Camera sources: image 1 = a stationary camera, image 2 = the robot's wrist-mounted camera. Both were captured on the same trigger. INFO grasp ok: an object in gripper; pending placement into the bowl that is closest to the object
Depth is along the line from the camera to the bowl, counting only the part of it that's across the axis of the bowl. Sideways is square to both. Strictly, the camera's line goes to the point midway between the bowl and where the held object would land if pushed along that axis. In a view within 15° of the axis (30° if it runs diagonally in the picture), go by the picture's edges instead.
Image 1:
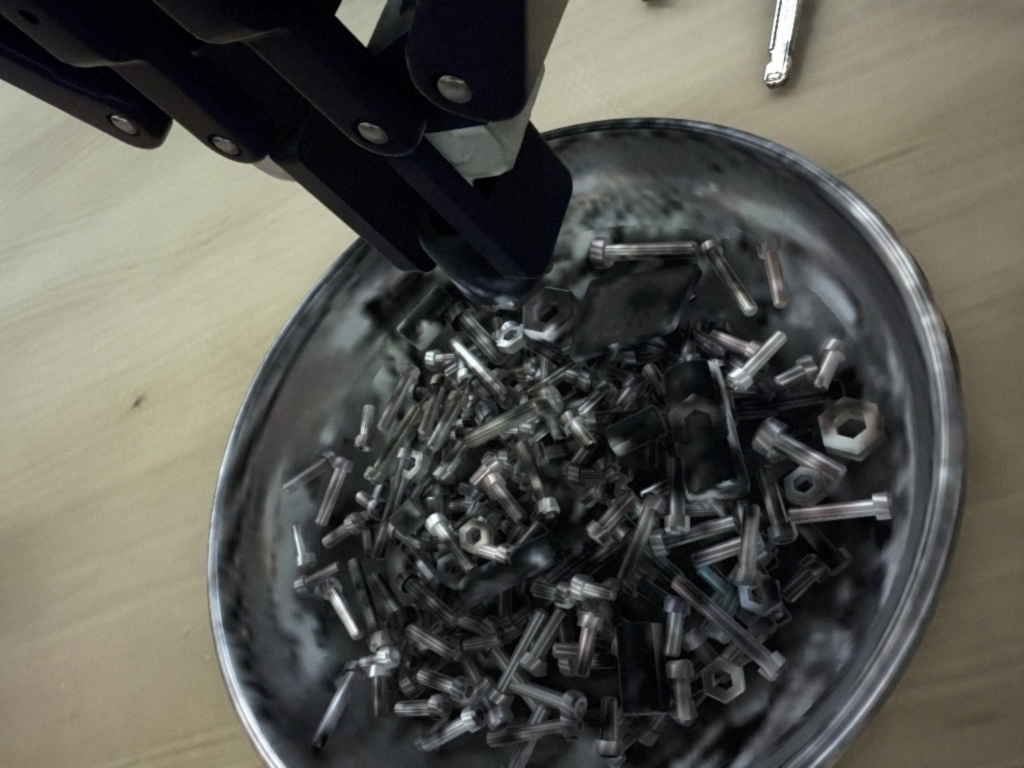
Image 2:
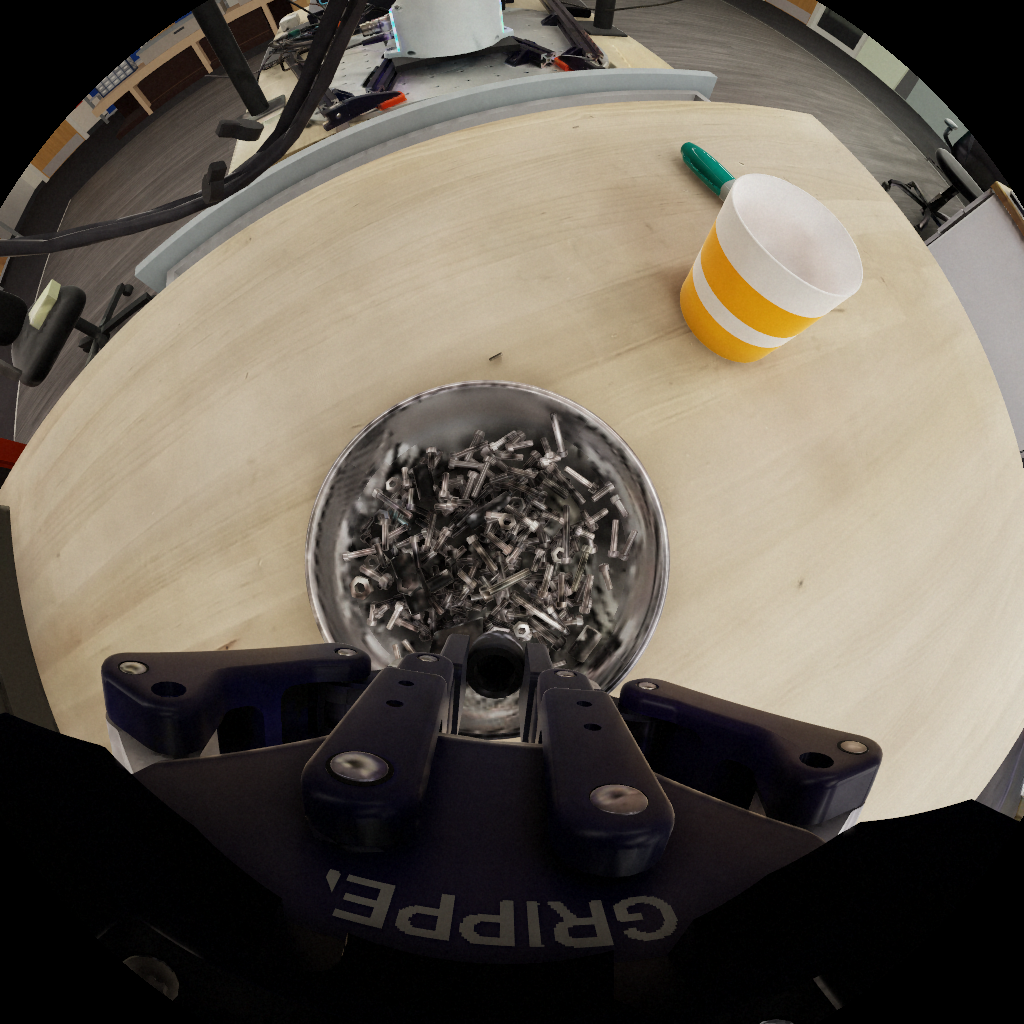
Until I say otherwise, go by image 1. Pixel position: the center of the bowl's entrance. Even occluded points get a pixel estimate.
(508, 437)
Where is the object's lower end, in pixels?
(505, 261)
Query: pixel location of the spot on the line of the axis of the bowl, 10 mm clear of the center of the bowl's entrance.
(480, 416)
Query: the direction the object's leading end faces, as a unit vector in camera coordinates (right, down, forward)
[0.44, 0.47, 0.76]
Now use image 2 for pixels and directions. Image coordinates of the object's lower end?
(497, 656)
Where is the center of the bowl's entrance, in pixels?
(480, 563)
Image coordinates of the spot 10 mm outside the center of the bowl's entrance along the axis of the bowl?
(477, 564)
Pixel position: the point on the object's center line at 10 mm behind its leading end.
(495, 666)
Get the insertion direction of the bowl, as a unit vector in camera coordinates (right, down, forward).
[0.02, 0.08, 1.00]
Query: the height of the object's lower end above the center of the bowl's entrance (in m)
0.0059
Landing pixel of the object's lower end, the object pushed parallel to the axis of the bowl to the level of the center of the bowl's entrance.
(498, 652)
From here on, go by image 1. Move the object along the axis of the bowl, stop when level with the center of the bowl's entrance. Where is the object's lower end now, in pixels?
(519, 277)
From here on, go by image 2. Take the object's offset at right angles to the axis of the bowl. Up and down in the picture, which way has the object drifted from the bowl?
Down
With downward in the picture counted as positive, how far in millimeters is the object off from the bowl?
+33.6 mm
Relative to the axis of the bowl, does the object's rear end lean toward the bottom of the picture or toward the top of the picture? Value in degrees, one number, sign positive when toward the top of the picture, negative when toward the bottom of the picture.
-4
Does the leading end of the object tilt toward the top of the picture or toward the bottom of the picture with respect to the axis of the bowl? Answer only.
Up
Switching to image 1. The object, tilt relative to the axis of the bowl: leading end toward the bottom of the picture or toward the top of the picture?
Down
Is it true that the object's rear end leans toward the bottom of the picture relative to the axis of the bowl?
No
